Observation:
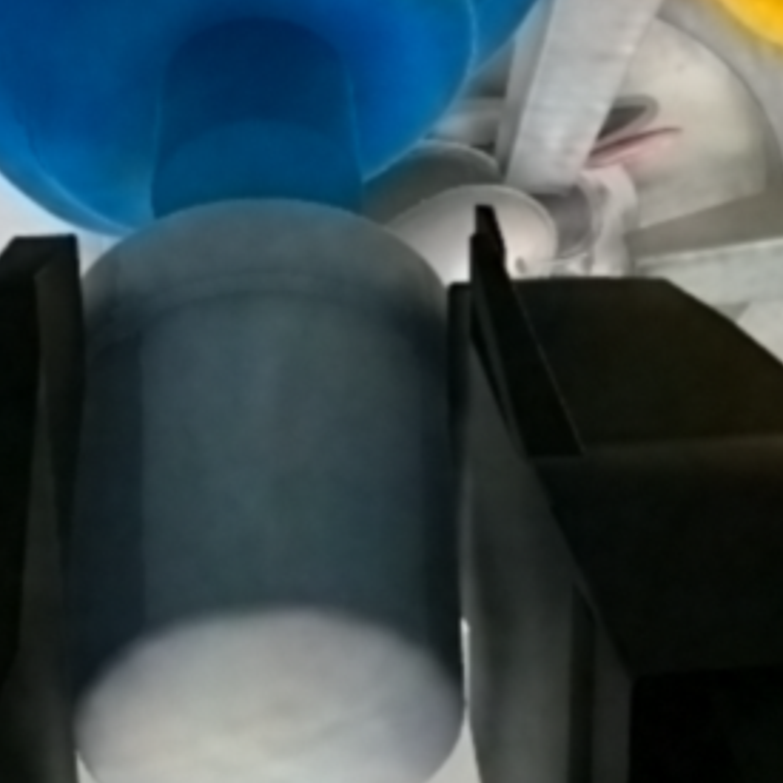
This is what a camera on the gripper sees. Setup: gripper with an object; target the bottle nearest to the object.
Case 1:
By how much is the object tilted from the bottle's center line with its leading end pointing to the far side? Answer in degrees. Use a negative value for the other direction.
1

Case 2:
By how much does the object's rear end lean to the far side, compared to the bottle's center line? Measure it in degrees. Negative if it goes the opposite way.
-1

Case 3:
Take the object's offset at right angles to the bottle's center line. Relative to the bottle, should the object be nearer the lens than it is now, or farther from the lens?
Farther

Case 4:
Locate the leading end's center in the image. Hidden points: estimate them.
x=258, y=348

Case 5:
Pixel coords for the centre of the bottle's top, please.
x=257, y=203

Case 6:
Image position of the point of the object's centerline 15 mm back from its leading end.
x=264, y=565

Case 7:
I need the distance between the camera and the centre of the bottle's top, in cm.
10.9 cm

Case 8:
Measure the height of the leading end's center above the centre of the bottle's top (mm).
16.1

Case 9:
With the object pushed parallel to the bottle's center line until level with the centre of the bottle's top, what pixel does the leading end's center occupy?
x=254, y=174
